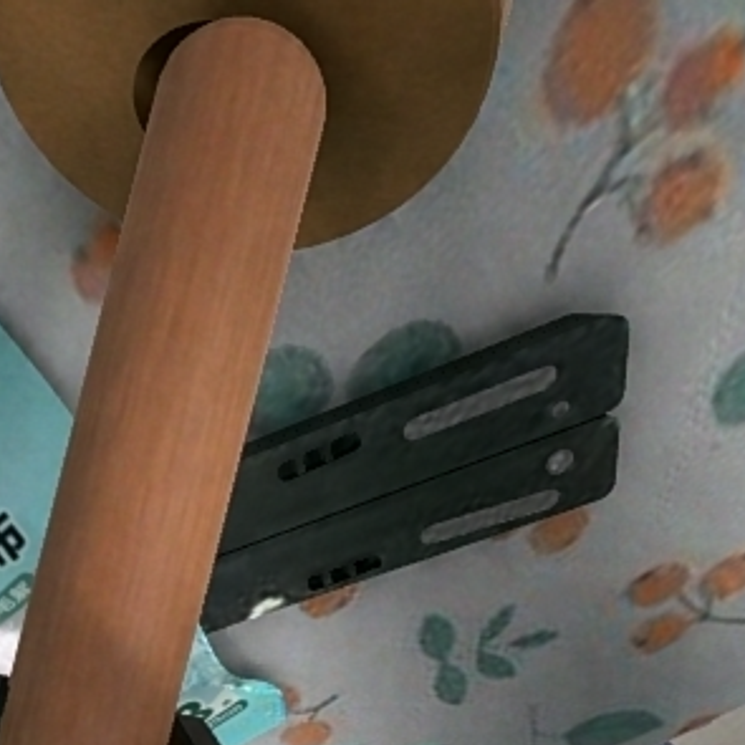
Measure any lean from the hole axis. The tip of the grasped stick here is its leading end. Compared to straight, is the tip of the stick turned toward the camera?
No

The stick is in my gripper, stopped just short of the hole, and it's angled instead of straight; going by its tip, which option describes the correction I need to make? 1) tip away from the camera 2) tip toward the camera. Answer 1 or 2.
2

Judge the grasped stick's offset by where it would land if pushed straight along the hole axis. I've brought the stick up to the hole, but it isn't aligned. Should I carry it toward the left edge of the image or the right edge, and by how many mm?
The left edge, 3.3 mm

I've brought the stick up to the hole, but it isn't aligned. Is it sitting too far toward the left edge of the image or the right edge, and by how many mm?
The right edge, 3.3 mm

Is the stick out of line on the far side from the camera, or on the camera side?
On the camera side, 6.4 mm.

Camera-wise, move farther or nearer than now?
Farther

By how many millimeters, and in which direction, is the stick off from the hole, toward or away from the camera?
6.4 mm toward the camera
